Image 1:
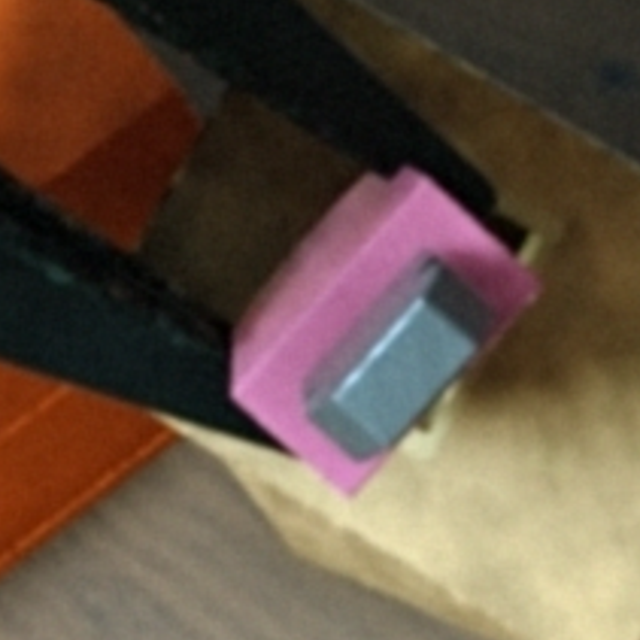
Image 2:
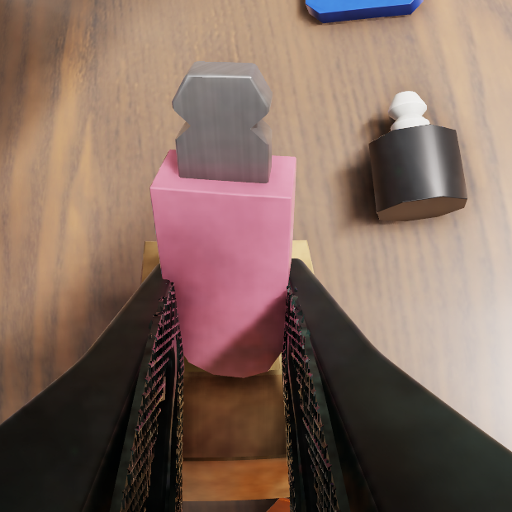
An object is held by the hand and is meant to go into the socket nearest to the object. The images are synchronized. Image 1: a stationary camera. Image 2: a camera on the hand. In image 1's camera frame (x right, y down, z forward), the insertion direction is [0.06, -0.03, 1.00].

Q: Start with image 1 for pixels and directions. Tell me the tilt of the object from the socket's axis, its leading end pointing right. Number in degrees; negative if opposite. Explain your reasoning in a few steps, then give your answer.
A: Leading end at (355, 275)
50 mm back along its center line: (395, 353)
If it were straight, that would be at (304, 349)
The difference has a component of 91.0 px right
At about 15.41 px/mm, that's 91.0 / 15.41 = 5.9 mm
Its back end leans asin(5.9 / 50) = 7° that way, so its leading end points left
=> -7
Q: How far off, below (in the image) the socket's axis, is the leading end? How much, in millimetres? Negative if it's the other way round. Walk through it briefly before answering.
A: Leading end at (355, 275), socket at (428, 304)
Gap along the axis ≈ 8.5 mm
Pushed straight in, it lands at (361, 266)
Its miss has a component of 37.0 px toward the top of the picture
Scale that way ≈ 10.84 px/mm
Offset = 37.0 / 10.84 = 3.4 mm
=> -3.4
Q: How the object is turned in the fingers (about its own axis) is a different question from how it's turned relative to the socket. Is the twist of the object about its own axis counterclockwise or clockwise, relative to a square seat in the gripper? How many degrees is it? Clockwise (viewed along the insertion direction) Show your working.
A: Across its leading end, its midline runs from (315, 319) to (395, 231)
Square in the fingers, that would run from (323, 325) to (387, 225)
So it's rolled about 10° clockwise
=> Clockwise, 10°
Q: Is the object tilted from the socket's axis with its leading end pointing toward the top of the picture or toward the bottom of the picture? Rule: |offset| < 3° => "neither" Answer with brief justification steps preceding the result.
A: Leading end at (355, 275)
50 mm back along its center line: (395, 353)
If it were straight, that would be at (304, 349)
The difference has a component of 3.6 px toward the bottom of the picture
At about 15.39 px/mm, that's 3.6 / 15.39 = 0.2 mm
Its back end leans asin(0.2 / 50) = 0° that way
=> neither
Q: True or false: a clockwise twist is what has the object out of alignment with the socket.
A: True
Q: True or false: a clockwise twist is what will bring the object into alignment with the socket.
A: False
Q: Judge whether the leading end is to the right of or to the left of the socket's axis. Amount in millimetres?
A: Left, 6.2 mm
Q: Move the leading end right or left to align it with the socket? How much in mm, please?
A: Right, 6.2 mm
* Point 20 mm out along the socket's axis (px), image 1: (420, 330)
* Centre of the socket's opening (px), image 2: (229, 347)
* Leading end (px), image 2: (233, 354)
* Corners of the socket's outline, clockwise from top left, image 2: (180, 325), (274, 324), (280, 369), (179, 371)
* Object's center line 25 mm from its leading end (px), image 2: (229, 263)
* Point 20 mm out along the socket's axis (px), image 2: (232, 291)
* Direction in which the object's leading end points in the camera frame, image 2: [0.03, 0.89, 0.46]
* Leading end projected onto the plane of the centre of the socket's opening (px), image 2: (231, 375)
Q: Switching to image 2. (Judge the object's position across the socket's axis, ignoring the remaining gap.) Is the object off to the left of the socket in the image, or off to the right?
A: It's off to the right.
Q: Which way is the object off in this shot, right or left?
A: It's off to the right.
